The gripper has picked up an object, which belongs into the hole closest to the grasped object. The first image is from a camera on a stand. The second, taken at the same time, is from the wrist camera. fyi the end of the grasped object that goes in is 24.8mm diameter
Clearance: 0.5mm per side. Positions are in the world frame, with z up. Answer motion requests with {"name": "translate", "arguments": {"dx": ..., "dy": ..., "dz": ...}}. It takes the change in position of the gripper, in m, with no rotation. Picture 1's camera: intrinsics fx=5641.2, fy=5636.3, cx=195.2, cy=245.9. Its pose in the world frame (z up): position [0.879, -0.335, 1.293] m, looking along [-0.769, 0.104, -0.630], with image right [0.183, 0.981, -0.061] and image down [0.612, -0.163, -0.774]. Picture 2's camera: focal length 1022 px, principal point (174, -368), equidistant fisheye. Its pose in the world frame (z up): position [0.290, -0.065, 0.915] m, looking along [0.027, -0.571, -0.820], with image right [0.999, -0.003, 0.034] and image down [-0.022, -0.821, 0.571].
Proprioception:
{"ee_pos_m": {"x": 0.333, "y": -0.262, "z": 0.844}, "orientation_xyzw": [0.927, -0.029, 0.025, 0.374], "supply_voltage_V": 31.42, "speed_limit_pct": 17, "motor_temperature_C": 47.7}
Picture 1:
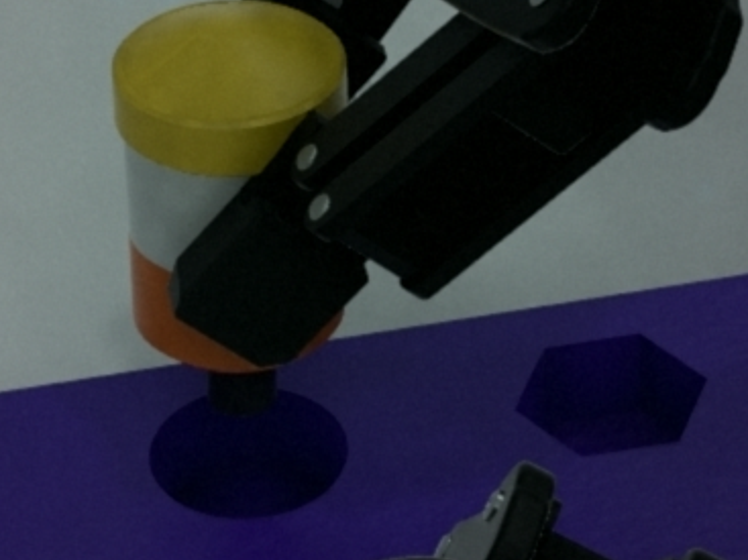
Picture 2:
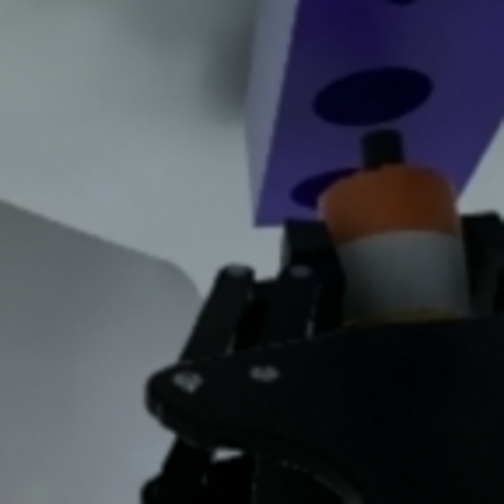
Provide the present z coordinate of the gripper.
0.844 m
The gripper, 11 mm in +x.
{"name": "translate", "arguments": {"dx": 0.011, "dy": 0.000, "dz": 0.000}}
